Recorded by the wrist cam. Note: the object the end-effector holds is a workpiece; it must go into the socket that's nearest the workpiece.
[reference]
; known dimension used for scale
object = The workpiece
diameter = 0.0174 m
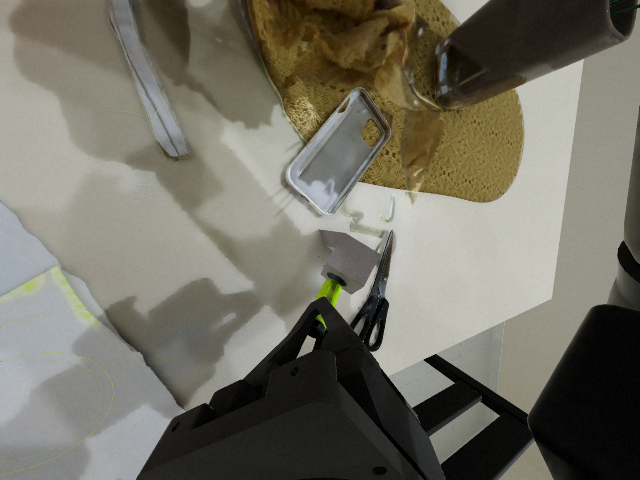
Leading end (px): x=333, y=285
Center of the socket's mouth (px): x=336, y=279
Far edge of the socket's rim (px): x=334, y=282
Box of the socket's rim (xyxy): [326, 272, 346, 286]
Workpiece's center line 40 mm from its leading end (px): x=316, y=322
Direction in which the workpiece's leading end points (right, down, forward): [0.38, -0.52, 0.76]
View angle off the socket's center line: 72.2 deg
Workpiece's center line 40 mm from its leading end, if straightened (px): x=309, y=325
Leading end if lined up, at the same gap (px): x=332, y=285
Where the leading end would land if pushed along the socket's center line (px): x=337, y=278

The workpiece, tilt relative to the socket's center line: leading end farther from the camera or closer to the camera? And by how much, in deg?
Farther, 24.9 deg

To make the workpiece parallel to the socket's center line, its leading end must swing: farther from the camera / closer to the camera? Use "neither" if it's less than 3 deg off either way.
Closer

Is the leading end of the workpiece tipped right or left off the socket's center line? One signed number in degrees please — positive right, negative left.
-4.4

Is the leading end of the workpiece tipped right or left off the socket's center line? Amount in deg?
Left, 4.4 deg

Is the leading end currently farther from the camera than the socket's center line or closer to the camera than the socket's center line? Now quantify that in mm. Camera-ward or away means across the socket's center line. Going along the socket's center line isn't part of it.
Can't tell exactly from this view: somewhere between 7 mm closer and 6 mm farther. A closer look or another angle would help.
